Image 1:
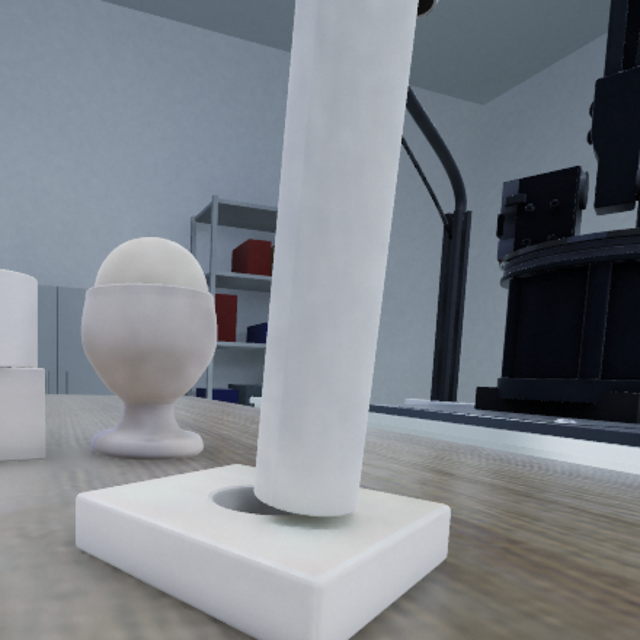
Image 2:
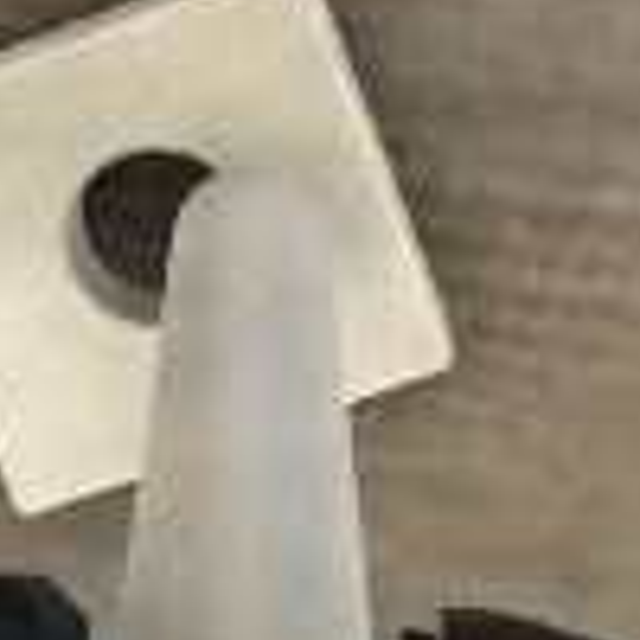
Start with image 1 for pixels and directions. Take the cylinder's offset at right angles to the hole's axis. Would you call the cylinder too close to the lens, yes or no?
Yes
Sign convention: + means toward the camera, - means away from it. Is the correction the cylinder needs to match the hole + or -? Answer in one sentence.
The correction is -.
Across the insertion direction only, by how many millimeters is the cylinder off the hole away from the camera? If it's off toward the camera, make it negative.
-7.2 mm
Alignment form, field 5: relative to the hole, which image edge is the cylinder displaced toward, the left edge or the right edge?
Right edge
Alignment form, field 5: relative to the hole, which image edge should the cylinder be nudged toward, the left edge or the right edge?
Left edge
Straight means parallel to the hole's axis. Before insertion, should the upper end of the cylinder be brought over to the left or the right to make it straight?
left
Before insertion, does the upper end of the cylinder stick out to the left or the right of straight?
right
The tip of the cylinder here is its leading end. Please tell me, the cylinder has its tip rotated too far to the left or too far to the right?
Too far to the left.
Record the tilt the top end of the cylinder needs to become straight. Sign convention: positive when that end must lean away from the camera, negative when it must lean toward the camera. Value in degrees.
3°
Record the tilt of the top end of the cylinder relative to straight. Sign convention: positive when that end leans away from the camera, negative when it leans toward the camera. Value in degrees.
-3°
